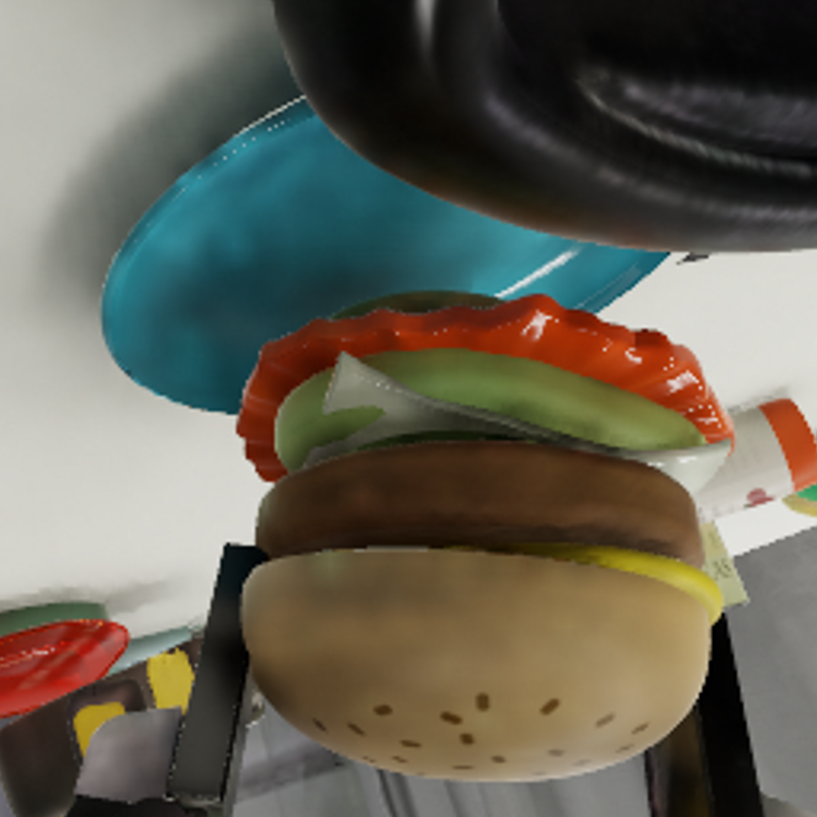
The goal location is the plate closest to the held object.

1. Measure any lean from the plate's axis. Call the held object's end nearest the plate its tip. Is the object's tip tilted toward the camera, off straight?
No.
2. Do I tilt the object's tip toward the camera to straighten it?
Yes.
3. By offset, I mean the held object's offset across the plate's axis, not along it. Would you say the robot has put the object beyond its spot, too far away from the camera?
Yes
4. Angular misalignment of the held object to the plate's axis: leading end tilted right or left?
right
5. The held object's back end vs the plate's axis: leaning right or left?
left
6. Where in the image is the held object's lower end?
[440, 359]
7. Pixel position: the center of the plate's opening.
[420, 284]
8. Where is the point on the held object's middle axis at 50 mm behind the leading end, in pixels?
[430, 656]
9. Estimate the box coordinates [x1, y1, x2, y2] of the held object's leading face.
[306, 282, 577, 417]
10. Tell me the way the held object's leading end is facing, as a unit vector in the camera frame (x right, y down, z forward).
[0.07, -0.90, 0.43]
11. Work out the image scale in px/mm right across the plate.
6.3
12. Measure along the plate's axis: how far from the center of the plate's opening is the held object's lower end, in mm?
8 mm
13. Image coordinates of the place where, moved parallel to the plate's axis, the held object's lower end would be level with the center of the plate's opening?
[426, 319]
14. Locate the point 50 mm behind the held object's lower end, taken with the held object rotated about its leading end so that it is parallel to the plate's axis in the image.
[541, 649]
